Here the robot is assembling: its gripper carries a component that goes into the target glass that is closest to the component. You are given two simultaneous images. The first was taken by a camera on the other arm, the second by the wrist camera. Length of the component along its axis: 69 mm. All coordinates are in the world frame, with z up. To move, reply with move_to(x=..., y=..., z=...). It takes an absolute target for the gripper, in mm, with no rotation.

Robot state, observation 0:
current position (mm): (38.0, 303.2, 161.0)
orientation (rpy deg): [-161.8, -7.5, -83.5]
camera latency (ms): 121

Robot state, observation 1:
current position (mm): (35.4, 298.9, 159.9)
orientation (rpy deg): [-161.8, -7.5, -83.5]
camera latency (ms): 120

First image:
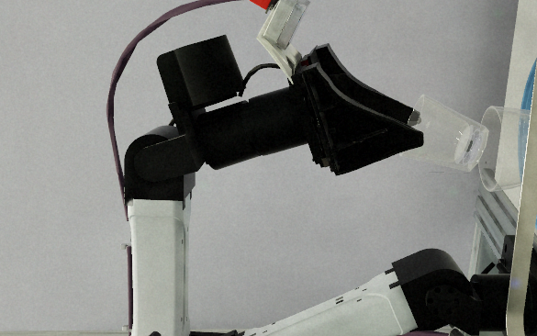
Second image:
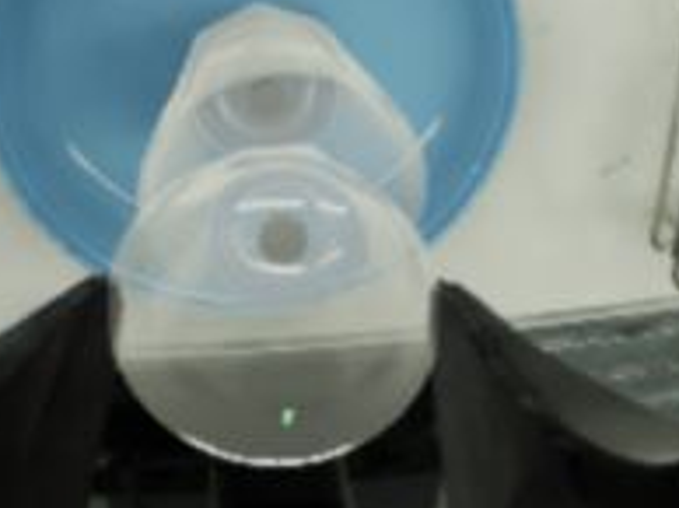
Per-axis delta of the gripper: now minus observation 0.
(-2.6, -4.3, -1.1)
